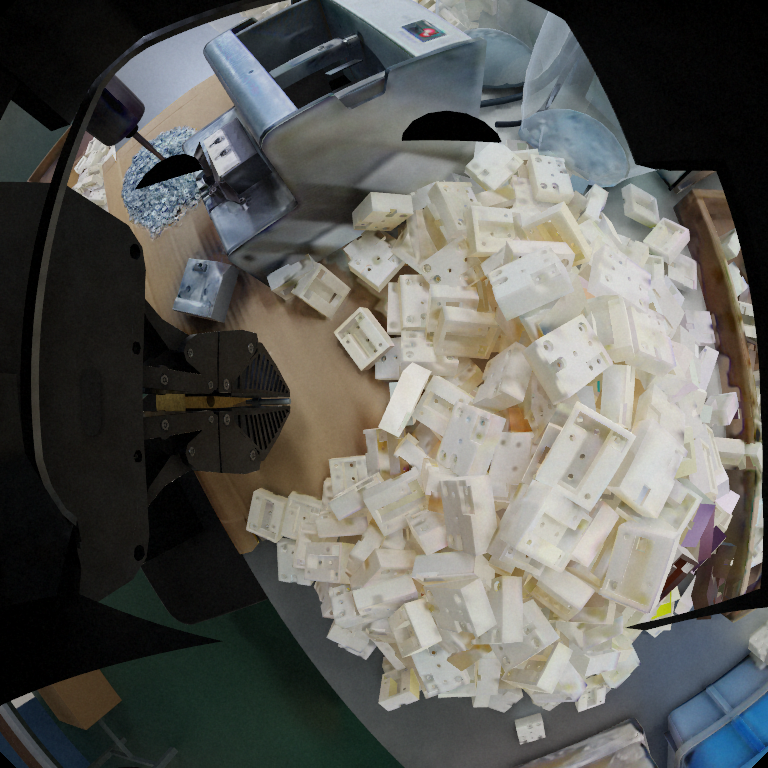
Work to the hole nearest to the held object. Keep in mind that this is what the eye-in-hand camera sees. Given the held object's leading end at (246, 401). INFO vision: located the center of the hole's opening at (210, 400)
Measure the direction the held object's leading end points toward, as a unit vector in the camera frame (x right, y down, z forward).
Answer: [-0.99, 0.02, 0.13]
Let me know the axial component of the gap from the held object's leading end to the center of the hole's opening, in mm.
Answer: 27.3
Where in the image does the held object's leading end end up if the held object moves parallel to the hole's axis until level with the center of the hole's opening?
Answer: (209, 406)
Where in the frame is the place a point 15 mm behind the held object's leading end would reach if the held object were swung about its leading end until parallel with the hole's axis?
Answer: (269, 399)
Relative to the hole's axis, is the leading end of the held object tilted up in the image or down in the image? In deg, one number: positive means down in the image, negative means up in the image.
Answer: -6
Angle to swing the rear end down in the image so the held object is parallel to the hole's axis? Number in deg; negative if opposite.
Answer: -6
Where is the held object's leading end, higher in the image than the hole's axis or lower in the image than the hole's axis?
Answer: Lower
